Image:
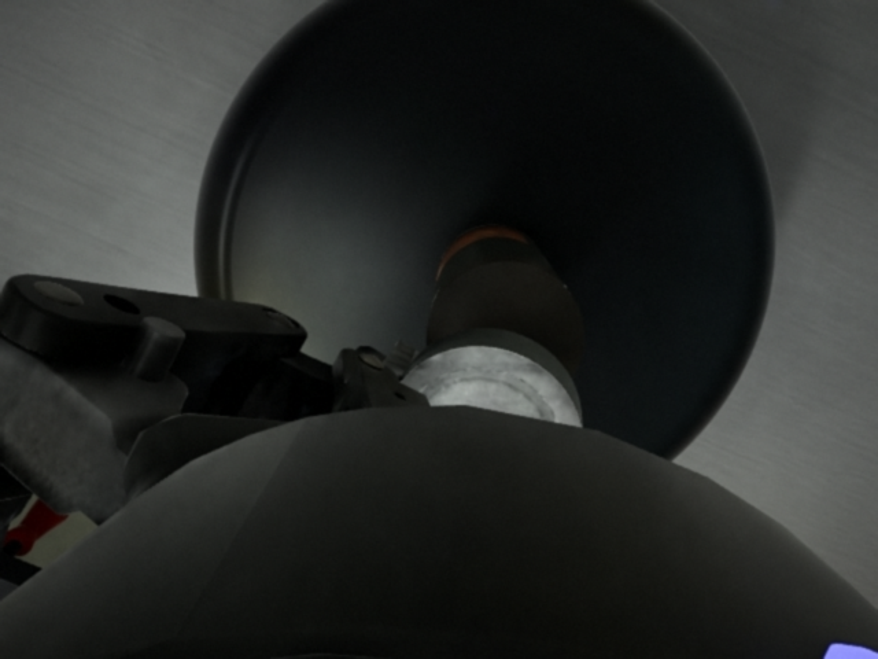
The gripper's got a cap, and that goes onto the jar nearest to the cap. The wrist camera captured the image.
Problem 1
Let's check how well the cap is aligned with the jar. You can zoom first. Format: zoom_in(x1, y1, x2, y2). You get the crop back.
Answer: zoom_in(230, 180, 620, 570)
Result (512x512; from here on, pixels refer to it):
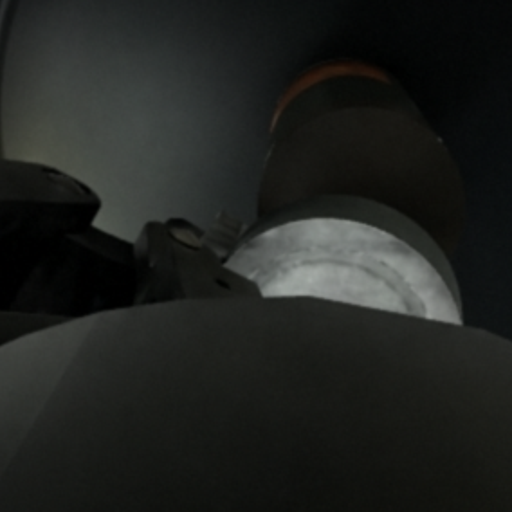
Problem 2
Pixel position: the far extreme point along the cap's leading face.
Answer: [348, 423]
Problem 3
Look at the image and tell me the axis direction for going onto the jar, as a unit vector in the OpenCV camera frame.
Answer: [0.04, -0.25, 0.97]
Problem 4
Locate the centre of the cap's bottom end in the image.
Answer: [335, 313]
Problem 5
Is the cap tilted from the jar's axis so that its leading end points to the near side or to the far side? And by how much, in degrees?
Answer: Near side, 1°
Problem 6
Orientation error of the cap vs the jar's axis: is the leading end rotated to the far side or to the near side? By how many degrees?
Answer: Near side, 1°
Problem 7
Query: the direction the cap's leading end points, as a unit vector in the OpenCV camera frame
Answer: [0.15, -0.28, 0.95]
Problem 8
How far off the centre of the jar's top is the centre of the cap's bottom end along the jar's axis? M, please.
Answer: 0.0315 m
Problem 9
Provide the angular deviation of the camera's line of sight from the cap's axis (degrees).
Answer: 24°
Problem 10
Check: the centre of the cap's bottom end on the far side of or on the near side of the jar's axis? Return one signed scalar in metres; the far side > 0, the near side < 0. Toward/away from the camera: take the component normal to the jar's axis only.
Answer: 0.0081
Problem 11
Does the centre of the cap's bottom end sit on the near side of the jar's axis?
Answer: No
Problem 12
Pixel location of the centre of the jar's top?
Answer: [360, 210]
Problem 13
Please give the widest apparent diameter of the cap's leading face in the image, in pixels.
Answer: 247 px
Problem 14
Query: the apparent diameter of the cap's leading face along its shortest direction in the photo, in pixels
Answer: 226 px
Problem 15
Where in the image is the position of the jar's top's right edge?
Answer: [466, 199]
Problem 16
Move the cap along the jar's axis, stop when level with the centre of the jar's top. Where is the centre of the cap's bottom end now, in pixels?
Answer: [332, 253]
